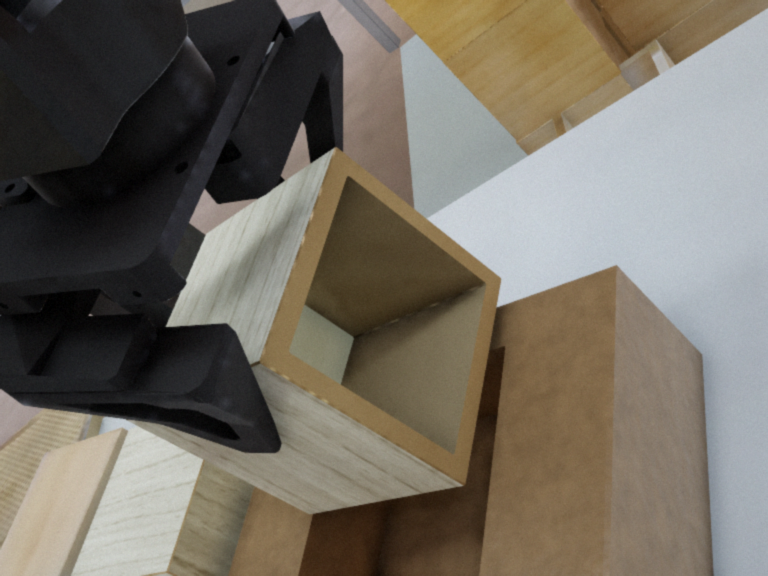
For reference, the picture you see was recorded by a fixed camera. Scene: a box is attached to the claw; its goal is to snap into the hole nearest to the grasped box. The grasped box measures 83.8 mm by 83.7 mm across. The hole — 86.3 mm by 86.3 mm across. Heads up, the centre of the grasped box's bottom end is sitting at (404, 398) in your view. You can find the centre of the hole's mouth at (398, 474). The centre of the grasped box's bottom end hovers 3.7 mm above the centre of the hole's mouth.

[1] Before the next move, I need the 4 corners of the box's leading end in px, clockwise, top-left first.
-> (360, 335), (502, 278), (466, 486), (310, 515)
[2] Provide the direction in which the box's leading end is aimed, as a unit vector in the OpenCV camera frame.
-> [0.72, 0.52, 0.46]
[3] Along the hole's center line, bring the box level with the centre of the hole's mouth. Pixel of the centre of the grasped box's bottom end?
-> (410, 403)
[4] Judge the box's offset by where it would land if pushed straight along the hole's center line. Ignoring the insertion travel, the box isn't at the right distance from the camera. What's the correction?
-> Bring it closer to the camera.
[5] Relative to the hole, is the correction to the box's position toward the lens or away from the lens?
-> Toward the lens
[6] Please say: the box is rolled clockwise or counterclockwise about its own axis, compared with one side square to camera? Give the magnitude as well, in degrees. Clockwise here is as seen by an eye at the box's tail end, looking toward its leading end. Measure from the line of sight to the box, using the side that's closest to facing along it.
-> Counterclockwise, 32°
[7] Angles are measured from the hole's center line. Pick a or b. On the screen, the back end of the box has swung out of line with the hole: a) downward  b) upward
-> a
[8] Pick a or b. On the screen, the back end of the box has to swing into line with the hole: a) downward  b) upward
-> b
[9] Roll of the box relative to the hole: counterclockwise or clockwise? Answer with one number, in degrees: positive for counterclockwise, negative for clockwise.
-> -3
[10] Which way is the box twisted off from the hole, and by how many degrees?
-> Clockwise, 3°
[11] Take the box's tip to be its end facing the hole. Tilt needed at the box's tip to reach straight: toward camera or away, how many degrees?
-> Away, 4°
